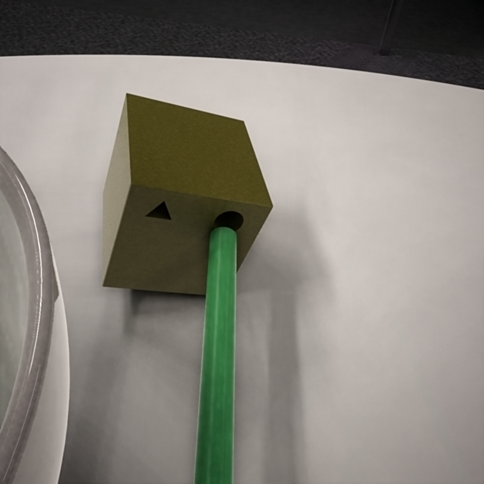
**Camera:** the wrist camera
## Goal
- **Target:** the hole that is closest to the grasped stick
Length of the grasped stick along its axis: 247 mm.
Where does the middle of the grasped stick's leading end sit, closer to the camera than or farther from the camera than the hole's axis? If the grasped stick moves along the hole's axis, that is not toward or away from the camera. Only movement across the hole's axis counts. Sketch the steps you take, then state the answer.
Leading end at (223, 236), hole at (228, 222)
Gap along the axis ≈ 1.0 mm
Pushed straight in, it lands at (222, 233)
Its miss has a component of 9.8 px farther from the camera
Scale that way ≈ 2.31 px/mm
Offset = 9.8 / 2.31 = 4.2 mm
Answer: farther
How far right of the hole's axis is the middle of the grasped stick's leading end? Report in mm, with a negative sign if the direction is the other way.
-2.5
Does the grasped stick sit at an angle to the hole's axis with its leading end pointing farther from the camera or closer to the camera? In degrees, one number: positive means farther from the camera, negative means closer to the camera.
2
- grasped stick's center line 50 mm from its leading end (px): (215, 393)
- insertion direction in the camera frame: [-0.19, -0.72, 0.66]
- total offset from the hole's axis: 4.9 mm
